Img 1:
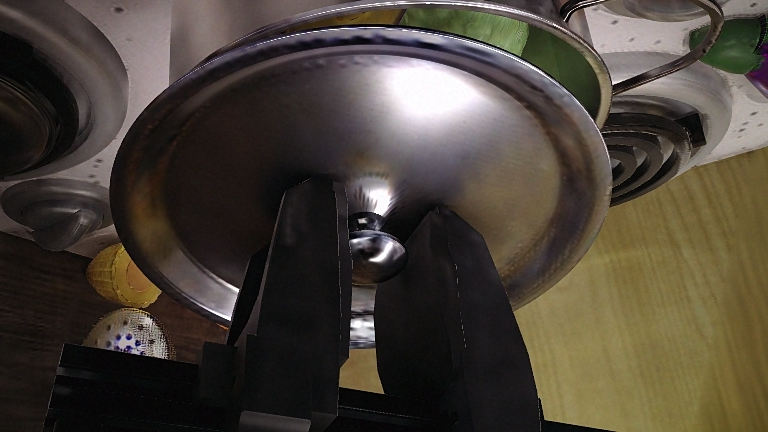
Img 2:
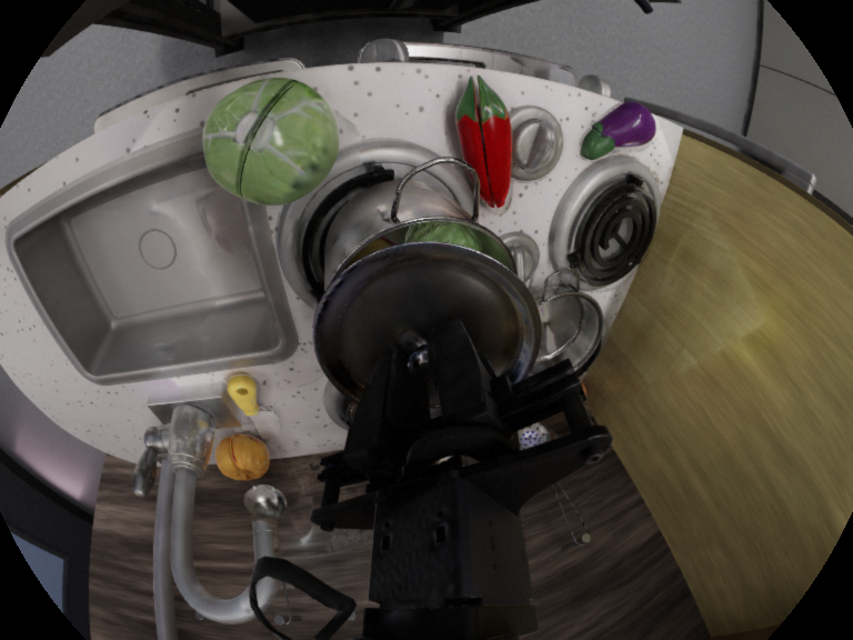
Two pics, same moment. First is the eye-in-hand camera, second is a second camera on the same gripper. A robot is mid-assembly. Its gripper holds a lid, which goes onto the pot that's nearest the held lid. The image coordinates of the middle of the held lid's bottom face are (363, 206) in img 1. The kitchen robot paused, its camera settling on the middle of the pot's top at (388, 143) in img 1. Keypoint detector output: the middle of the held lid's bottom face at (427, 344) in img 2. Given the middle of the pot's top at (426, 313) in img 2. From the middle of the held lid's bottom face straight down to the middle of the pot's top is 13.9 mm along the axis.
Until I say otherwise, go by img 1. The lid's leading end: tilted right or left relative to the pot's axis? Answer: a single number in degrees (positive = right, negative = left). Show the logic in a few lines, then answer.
Leading end at (363, 206)
10 mm back along its center line: (365, 245)
If it were straight, that would be at (368, 252)
The difference has a component of 1.6 px left
At about 5.08 px/mm, that's 1.6 / 5.08 = 0.3 mm
Its back end leans asin(0.3 / 10) = 2° that way, so its leading end points right
=> 2
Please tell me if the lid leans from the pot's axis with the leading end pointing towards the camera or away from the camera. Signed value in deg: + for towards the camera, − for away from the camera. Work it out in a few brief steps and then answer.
If it were straight, the lid would be seen about 67° from end-on
It's seen about 50° from end-on
Its back end leans 67 - 50 = 17° towards the camera, so its leading end points away from the camera
=> -17
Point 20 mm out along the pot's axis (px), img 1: (397, 231)
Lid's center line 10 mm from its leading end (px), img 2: (427, 360)
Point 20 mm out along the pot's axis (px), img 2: (439, 344)
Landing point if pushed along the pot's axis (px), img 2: (418, 323)
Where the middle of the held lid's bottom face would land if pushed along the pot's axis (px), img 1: (358, 145)
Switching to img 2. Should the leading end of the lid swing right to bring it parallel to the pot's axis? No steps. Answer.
No
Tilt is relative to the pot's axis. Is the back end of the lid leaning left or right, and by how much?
Left, 13°
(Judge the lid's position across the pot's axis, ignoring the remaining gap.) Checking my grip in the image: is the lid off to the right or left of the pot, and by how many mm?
Left, 5.0 mm
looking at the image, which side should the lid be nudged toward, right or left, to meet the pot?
right
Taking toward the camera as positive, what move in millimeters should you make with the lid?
3.9 mm
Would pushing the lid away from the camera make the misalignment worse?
Yes
